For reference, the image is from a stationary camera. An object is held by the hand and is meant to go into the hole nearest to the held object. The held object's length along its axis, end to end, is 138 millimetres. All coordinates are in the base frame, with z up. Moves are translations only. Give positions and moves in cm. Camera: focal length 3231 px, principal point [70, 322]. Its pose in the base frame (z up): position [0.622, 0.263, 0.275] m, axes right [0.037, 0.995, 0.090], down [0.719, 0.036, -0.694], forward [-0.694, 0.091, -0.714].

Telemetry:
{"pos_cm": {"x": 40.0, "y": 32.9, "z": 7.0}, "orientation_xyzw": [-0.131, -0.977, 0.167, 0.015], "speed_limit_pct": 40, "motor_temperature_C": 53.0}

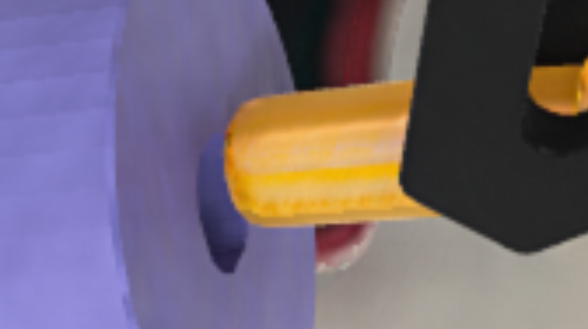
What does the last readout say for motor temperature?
53.0 C
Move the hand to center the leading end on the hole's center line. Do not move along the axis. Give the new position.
{"x": 40.5, "y": 32.8, "z": 6.9}
